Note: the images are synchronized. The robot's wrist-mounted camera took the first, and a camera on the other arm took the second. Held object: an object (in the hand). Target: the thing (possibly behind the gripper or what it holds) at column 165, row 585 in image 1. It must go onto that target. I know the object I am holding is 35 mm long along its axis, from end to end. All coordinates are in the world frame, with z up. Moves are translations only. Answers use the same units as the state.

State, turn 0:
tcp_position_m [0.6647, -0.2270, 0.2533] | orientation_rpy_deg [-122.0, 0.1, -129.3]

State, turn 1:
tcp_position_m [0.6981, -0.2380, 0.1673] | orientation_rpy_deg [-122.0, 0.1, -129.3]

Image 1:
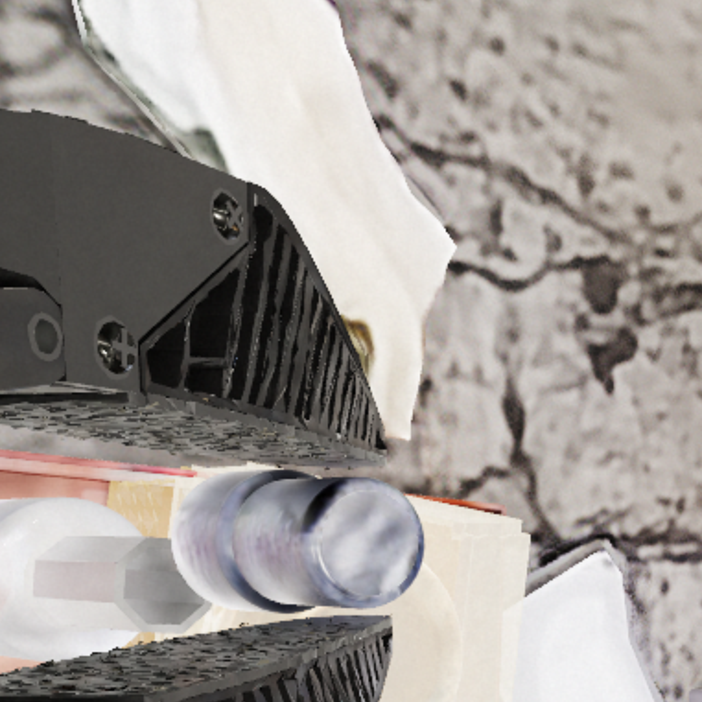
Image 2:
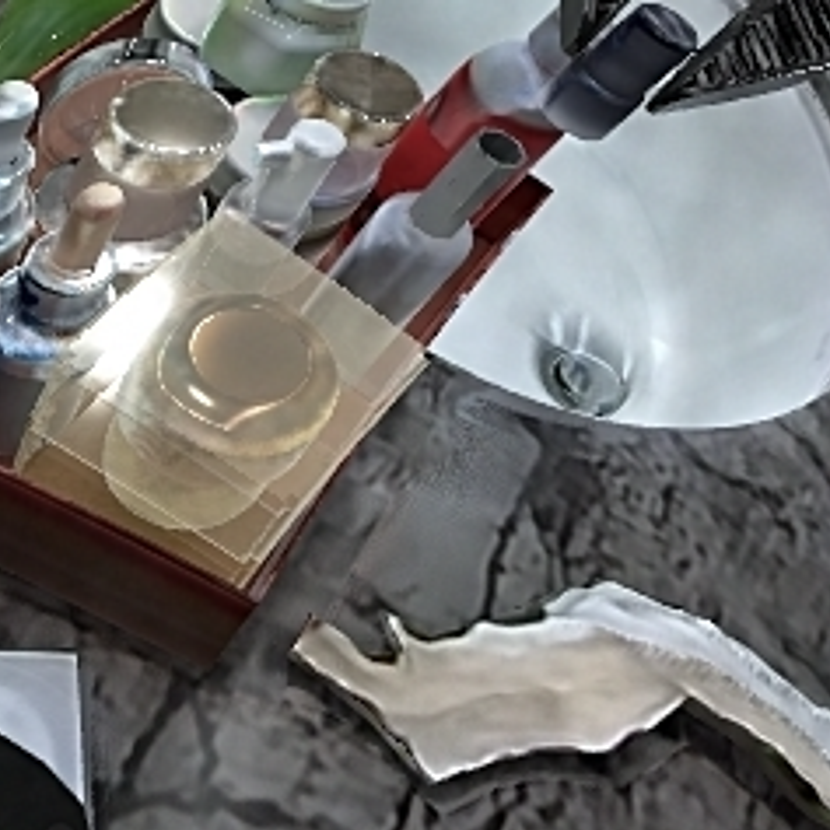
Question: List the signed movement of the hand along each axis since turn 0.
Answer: [0.0334, -0.0110, -0.0860]
